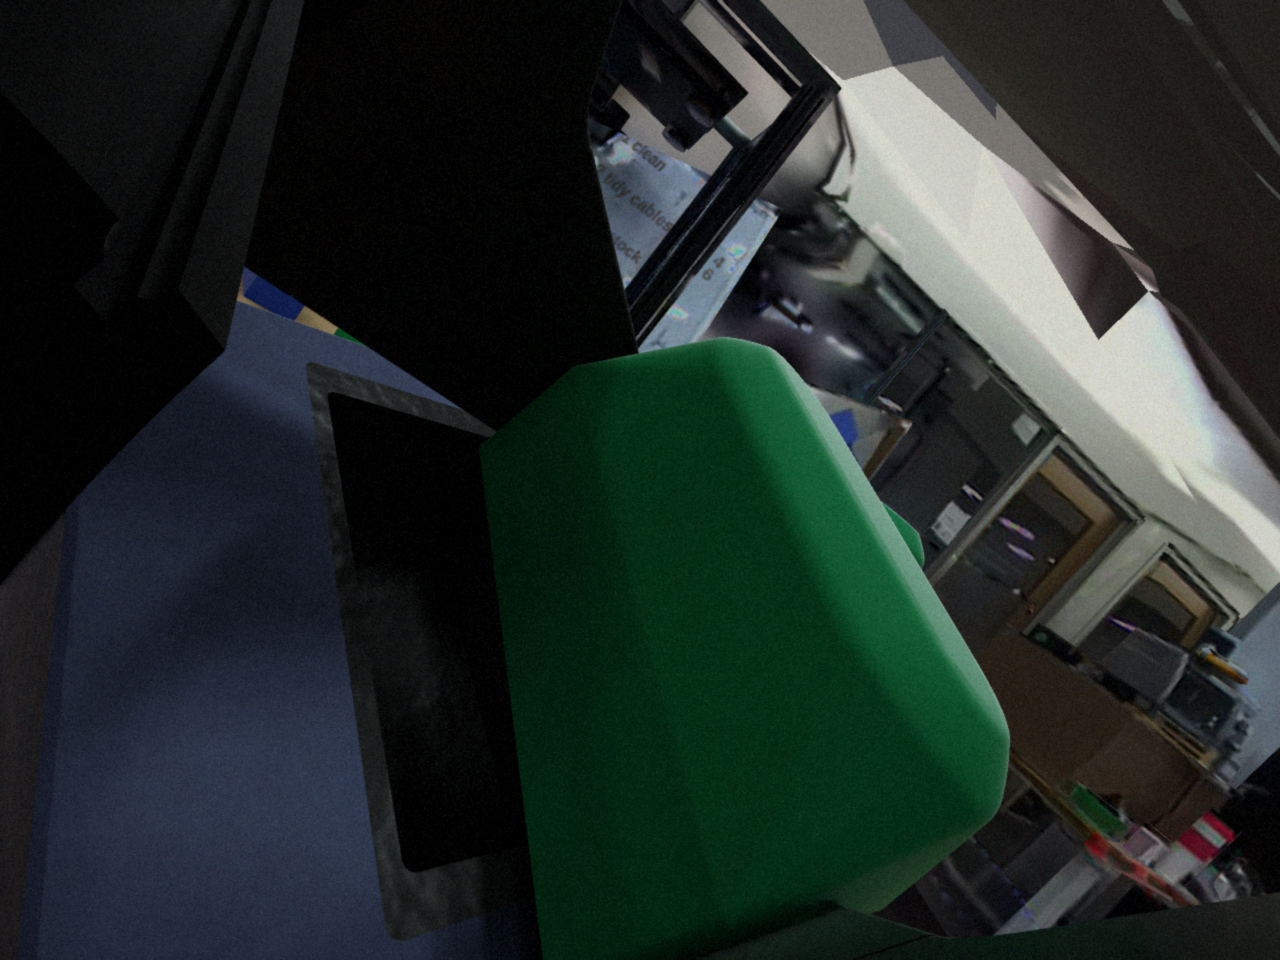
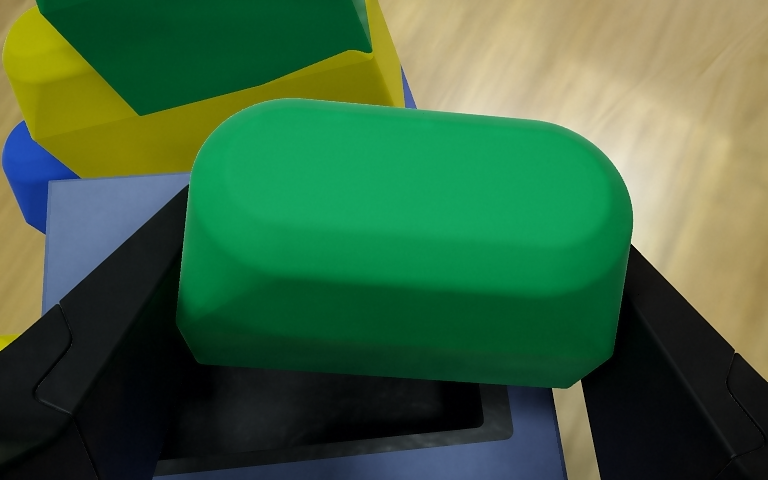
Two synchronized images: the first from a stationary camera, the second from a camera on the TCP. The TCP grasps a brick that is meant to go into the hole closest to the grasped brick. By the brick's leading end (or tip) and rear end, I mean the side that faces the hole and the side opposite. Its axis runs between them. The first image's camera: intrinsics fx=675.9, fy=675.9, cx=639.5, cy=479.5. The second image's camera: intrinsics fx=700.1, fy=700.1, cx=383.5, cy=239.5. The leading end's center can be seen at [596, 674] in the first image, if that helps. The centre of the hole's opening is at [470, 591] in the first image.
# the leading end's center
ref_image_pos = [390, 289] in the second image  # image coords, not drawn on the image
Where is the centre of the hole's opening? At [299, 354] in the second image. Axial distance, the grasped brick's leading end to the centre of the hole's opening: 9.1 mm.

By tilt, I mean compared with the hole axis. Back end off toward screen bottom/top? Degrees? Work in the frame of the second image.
Toward screen top, 6.7°
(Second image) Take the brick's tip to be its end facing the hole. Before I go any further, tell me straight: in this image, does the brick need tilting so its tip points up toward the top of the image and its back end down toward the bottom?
Yes
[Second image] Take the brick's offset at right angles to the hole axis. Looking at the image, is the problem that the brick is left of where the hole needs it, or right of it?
It's right of it.
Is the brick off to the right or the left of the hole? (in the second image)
It's off to the right.
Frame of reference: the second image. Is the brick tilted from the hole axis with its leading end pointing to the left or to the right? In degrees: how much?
left, 1.3°
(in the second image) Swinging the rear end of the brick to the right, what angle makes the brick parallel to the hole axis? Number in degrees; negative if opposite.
-1.3
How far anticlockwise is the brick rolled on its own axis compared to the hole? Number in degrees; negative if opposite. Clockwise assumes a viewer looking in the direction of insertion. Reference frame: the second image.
-9.0
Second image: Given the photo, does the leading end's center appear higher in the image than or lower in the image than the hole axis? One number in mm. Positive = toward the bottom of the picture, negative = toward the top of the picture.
-10.2
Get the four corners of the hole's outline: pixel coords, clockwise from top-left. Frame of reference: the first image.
[326, 389], [505, 442], [631, 816], [404, 875]
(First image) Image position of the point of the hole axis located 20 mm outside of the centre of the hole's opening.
[561, 507]
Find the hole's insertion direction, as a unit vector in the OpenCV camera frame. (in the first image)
[-0.67, 0.60, 0.44]
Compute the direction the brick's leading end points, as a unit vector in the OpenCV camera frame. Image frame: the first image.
[-0.75, 0.55, 0.37]
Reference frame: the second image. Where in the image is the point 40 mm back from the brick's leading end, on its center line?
[421, 174]
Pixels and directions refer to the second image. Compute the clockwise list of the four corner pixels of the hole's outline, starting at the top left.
[120, 283], [460, 256], [485, 427], [116, 464]
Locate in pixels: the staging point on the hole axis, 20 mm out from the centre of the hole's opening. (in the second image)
[294, 332]
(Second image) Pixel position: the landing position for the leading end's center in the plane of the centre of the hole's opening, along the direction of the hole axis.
[386, 301]
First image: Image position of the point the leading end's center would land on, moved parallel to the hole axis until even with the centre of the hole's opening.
[552, 706]
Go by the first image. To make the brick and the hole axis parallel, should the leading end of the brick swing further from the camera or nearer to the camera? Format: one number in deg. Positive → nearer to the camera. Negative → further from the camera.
-4.6
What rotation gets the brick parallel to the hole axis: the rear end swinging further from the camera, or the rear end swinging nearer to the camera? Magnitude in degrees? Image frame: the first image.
nearer, 4.6°
